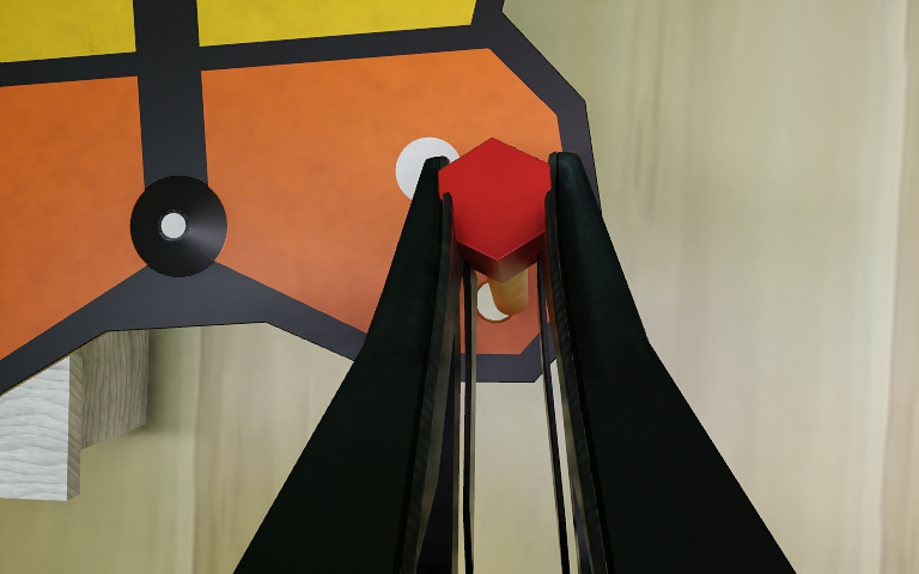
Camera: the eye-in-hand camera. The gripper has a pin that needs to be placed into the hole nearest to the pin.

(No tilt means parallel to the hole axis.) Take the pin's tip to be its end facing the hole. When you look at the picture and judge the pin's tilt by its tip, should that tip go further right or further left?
The tip should go further left.
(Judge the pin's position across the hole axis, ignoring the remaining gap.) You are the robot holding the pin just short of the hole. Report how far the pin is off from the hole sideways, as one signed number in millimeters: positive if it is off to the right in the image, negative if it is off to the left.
+3.7 mm
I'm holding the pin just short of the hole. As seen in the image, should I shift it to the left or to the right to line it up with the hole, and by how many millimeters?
To the left, 3.7 mm
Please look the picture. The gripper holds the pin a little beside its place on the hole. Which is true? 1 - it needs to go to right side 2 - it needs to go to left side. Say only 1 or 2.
2
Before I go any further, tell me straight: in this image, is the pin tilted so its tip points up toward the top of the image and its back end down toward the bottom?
No
